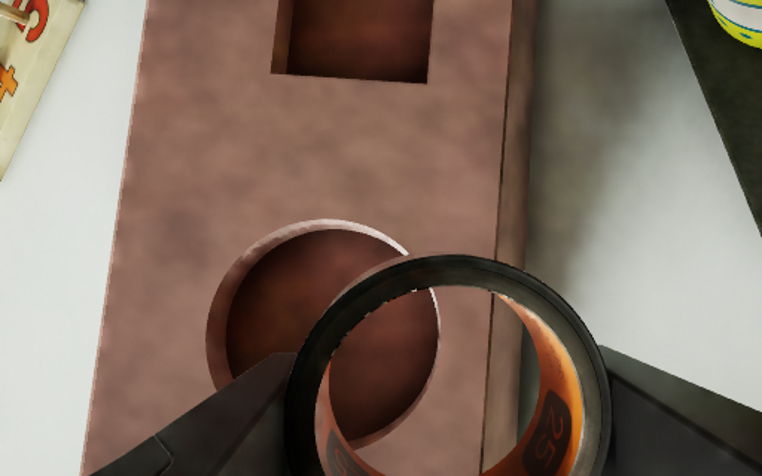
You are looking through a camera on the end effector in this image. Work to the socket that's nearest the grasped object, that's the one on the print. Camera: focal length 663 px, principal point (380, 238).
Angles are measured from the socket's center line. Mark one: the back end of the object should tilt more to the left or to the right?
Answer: left
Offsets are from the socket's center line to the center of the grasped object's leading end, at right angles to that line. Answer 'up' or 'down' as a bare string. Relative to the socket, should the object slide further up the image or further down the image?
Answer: up
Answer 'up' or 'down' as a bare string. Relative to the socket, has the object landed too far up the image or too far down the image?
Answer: down
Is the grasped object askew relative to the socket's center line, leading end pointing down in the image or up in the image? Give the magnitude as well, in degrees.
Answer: up, 7°
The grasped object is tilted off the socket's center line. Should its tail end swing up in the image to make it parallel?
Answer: yes
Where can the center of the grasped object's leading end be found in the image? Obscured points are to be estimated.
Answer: (434, 380)
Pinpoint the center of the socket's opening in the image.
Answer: (322, 334)
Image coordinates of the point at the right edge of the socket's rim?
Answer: (441, 334)
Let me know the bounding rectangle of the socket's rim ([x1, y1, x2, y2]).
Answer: [205, 219, 440, 455]
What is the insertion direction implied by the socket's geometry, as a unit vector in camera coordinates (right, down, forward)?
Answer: [0.05, 0.13, 0.99]
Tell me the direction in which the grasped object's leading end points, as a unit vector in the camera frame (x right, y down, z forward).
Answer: [-0.01, 0.00, 1.00]
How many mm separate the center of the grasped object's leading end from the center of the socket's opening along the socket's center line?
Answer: Unclear when looking along the axis: about 13 to 29 mm. A side view would settle it.
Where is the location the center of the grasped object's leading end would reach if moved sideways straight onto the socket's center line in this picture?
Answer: (302, 337)
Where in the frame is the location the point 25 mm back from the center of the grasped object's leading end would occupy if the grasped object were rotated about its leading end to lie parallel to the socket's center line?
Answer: (439, 395)
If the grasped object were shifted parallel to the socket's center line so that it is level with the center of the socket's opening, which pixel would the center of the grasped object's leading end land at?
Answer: (431, 370)
